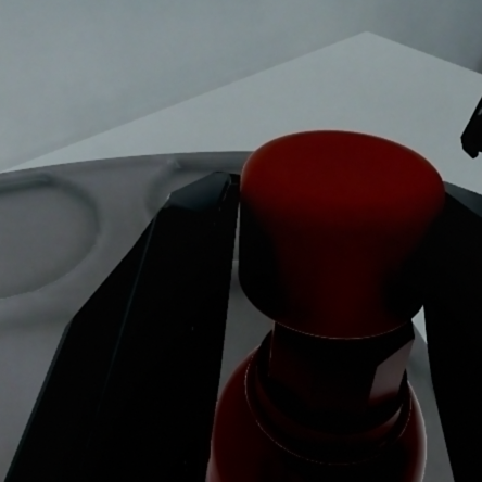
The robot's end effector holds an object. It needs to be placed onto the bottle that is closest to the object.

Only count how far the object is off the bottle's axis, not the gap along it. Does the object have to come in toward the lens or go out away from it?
out

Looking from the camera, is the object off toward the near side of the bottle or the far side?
Near side

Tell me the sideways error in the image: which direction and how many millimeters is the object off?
Left, 3 mm

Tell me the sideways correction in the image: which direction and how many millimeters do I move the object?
Right, 3 mm

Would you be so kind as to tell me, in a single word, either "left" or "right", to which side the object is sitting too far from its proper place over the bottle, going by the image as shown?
left

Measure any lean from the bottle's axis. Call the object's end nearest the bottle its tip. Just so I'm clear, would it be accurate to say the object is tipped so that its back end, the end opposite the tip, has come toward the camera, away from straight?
No

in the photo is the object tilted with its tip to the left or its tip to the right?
right

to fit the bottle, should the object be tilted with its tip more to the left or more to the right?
left

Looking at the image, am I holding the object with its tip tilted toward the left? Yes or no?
No
